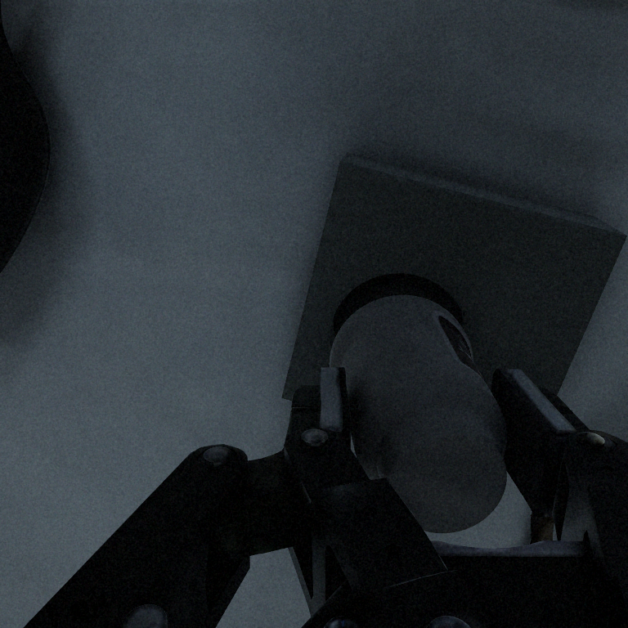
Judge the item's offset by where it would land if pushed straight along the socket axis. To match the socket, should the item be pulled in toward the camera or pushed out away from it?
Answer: Pulled in
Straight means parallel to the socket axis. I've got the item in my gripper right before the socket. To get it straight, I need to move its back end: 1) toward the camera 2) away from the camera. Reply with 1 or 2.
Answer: 2
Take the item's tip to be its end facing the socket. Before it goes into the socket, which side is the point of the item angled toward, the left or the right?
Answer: It's angled toward the left.
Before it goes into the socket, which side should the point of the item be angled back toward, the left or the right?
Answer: It should be angled back toward the right.
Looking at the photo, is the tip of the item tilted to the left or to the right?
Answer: To the left.
